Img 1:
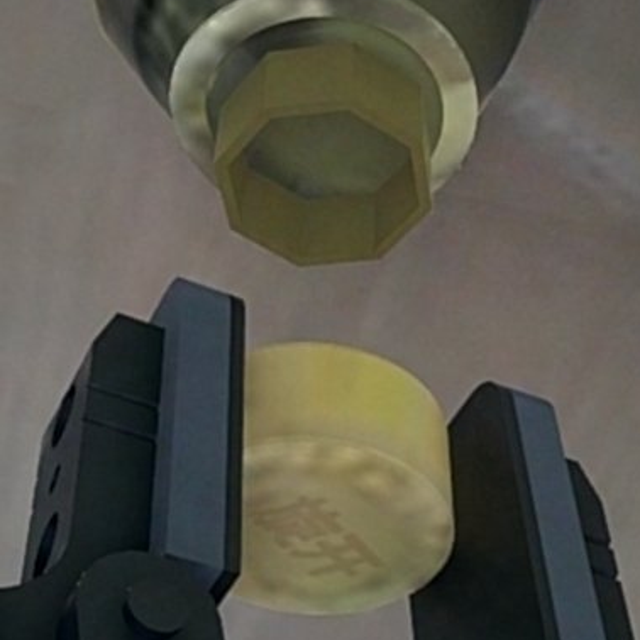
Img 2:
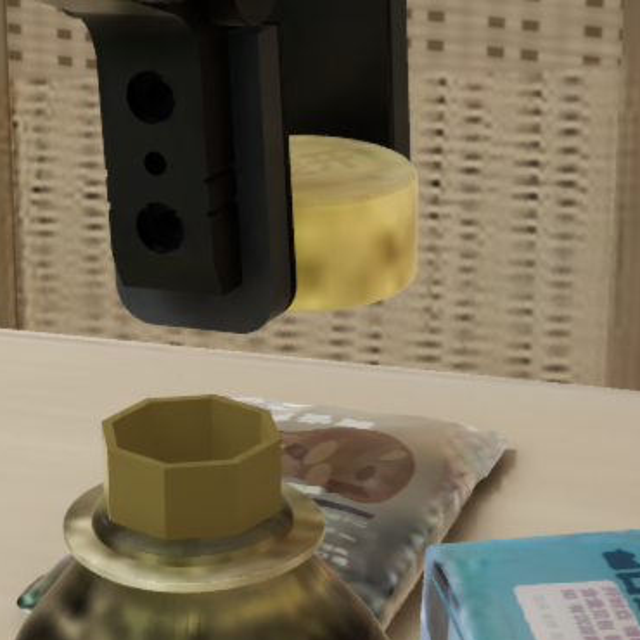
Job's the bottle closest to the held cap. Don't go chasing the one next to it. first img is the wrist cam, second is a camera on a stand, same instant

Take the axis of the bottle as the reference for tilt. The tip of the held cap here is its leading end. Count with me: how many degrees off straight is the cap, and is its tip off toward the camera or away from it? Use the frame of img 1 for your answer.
2 degrees, toward the camera.
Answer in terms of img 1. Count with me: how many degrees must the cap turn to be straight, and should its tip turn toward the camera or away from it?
2 degrees, away from the camera.
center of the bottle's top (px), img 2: (189, 430)
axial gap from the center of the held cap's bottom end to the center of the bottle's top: 23 mm
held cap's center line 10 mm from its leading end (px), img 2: (303, 199)
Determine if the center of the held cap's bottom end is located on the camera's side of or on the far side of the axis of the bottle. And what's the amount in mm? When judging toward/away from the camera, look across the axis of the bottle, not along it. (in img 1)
15 mm to the far side
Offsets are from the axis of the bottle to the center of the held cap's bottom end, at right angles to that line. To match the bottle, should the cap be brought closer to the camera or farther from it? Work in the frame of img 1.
Closer
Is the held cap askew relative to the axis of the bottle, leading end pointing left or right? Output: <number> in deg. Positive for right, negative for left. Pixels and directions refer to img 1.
0
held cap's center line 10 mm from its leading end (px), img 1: (304, 504)
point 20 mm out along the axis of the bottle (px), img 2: (187, 290)
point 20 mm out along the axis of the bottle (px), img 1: (317, 312)
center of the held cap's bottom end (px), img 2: (301, 272)
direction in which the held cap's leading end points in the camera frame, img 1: [0.03, -0.71, 0.70]
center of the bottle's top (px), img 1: (323, 186)
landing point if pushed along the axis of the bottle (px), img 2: (301, 433)
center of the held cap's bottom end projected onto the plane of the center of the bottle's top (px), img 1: (315, 284)
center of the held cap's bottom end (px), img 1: (307, 429)
